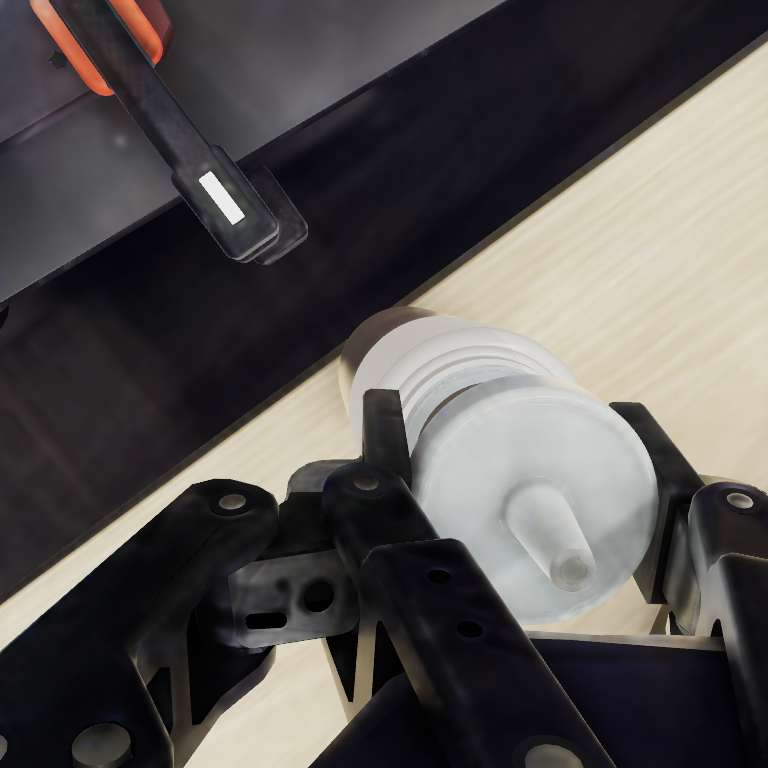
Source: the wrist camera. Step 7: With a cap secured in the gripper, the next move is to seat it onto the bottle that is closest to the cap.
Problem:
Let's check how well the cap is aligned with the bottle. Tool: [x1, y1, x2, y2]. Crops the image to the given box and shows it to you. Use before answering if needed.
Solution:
[260, 250, 630, 620]
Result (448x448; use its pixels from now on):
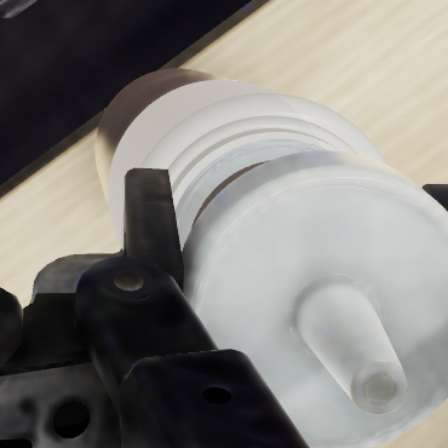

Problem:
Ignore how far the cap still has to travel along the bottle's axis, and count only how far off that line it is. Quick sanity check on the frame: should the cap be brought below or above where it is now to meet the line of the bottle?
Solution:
Above

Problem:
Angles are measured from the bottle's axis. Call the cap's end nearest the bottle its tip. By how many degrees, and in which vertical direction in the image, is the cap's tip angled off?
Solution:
4° up

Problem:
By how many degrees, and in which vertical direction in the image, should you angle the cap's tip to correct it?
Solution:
4° down

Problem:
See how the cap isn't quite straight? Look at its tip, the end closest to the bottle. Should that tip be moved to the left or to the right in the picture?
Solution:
Left

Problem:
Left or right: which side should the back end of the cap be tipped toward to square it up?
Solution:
Right
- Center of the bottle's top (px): (282, 254)
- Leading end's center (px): (317, 290)
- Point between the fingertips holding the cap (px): (287, 224)
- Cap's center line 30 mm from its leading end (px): (372, 374)
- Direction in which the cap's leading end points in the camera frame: [-0.05, -0.19, 0.98]
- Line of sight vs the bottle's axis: 17°
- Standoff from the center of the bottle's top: 18.2 mm
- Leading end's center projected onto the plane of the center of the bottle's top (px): (289, 262)
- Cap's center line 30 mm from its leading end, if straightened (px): (383, 356)
